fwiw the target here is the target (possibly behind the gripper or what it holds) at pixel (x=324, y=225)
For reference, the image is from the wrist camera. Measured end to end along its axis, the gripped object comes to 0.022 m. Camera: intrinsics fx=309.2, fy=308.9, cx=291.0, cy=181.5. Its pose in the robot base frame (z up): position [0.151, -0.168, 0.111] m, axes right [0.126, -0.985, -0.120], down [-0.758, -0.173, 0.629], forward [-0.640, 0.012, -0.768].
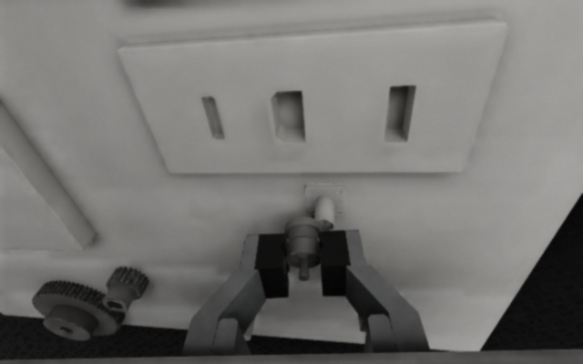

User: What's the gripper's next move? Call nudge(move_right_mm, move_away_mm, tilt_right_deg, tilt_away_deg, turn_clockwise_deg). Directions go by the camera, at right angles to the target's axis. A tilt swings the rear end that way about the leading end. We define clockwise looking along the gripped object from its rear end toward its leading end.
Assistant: nudge(8.5, 2.5, -7, -8, 0)

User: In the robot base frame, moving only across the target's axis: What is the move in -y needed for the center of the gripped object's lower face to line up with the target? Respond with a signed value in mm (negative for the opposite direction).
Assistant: 8.7

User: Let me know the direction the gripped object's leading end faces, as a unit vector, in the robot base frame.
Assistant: [0.13, 0.13, -0.98]

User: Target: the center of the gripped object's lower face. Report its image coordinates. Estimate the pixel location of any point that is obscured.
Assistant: [302, 226]

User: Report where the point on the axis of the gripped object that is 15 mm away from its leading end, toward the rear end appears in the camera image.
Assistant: [303, 260]

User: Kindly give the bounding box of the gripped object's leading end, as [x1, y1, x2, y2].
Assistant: [284, 215, 321, 236]

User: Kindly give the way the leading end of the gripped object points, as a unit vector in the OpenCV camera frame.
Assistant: [0.01, -0.74, 0.67]

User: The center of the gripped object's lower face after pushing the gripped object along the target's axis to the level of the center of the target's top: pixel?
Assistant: [303, 219]

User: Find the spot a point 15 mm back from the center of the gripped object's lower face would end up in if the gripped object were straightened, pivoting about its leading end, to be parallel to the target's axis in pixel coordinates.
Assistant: [299, 257]

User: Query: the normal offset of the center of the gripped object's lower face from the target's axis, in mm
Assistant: 8.8

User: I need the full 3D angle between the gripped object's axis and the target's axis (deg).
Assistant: 11
